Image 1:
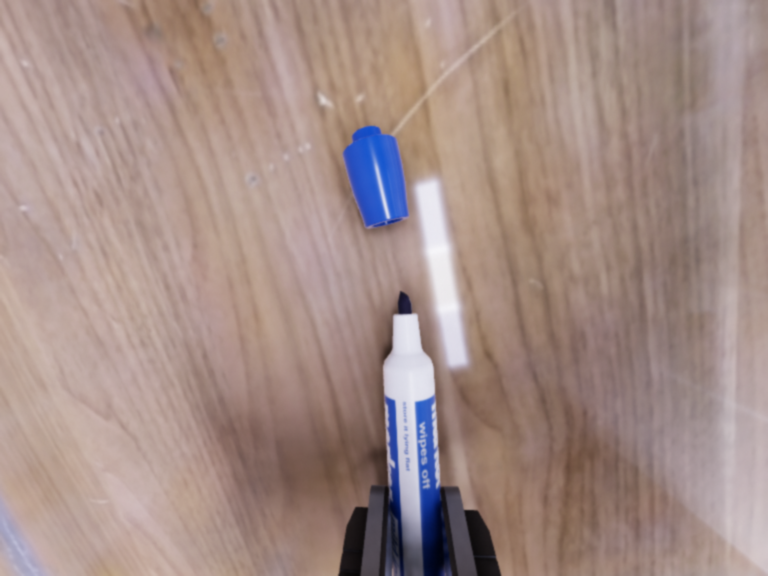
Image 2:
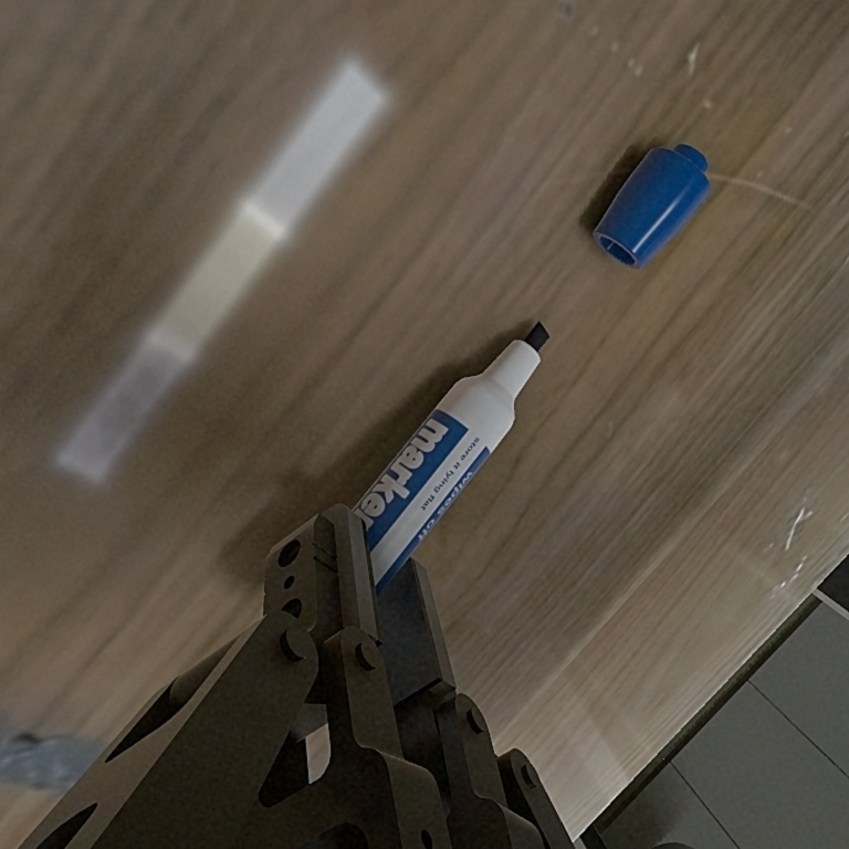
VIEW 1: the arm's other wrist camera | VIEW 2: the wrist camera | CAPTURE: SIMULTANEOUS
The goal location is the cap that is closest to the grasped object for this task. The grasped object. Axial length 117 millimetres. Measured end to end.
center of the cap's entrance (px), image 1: [387, 222]
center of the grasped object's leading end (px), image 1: [402, 290]
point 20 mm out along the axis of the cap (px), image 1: [400, 280]
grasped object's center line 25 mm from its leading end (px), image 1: [406, 358]
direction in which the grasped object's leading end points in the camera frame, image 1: [-0.05, -1.00, 0.05]
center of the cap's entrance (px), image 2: [616, 251]
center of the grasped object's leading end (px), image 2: [544, 323]
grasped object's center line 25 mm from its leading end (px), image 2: [486, 396]
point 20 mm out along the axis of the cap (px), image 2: [565, 315]
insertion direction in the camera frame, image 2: [0.61, -0.78, -0.14]
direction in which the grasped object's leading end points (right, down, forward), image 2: [0.62, -0.77, 0.15]
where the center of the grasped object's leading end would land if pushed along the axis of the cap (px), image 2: [605, 246]
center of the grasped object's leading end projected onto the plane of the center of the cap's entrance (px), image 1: [386, 224]
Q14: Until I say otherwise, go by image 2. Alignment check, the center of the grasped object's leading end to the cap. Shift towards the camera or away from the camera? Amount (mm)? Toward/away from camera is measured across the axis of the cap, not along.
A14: 3.2 mm towards
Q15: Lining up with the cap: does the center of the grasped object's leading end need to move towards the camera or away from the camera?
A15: towards
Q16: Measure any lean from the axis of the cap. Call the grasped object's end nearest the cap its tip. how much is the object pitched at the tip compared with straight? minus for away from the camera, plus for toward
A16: -17°
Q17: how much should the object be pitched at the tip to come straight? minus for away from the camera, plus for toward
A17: +17°
